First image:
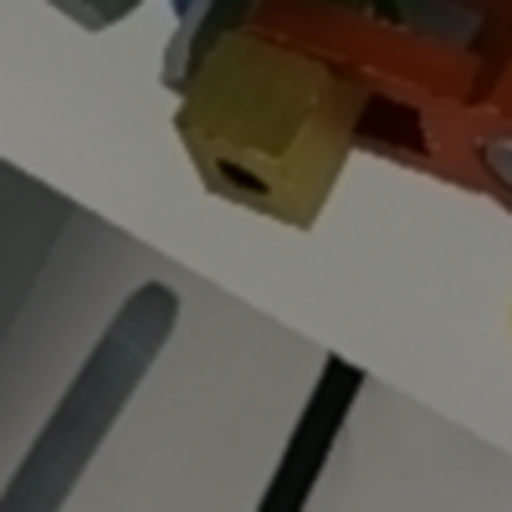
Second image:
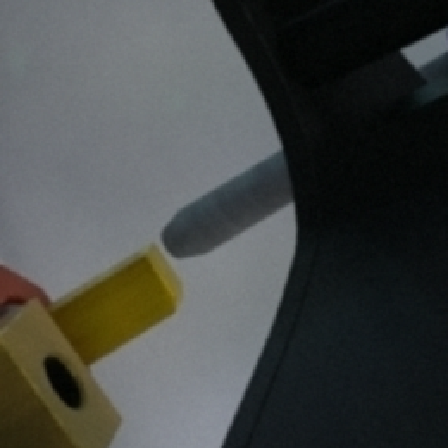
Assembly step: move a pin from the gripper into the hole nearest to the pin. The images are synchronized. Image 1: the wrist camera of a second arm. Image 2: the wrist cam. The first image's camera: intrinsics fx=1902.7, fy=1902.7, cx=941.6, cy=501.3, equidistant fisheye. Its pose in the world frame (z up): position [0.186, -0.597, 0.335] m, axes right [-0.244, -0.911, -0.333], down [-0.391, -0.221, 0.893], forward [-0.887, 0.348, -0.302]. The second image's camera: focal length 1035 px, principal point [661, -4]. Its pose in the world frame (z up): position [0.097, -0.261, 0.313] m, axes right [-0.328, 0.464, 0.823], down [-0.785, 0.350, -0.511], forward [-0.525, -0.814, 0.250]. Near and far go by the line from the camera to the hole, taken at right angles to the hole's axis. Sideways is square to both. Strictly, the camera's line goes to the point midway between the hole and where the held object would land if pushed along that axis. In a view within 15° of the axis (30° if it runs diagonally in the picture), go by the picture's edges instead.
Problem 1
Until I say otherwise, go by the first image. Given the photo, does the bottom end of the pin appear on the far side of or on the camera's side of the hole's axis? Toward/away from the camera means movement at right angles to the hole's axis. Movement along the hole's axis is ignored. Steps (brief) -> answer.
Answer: The first image: leading end at [166, 288], hole at [241, 178]
The second image: leading end at [170, 245], hole at [64, 381]
Let g be the gap along the axis, d the offset away from the first image's camera, and s the offset to the right in the first image
s ≈ -2.2 mm
In the first image it looks 17.9 mm out along the axis: 0.95 g + 0.31 d = 17.9
In the second image it looks -9.1 mm across the axis (down is positive): 0.98 d + 0.22 s = -9.1
Solving: g = 21.7 mm, d = -8.8 mm
=> Camera's side
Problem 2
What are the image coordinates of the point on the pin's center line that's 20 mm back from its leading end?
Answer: [86, 412]
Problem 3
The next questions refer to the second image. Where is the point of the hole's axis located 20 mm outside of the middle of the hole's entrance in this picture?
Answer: [191, 302]
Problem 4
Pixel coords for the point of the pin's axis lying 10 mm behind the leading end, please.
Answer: [229, 210]
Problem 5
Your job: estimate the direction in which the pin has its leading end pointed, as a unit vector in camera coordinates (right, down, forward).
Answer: [-0.85, 0.51, -0.13]
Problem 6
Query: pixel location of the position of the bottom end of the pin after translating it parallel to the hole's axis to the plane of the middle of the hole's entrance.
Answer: [32, 329]
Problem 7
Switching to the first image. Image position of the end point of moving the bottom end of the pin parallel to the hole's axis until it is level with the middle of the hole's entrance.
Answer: [236, 153]
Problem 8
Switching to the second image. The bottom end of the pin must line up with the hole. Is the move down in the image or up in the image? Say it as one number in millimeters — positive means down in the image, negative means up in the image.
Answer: +9.1
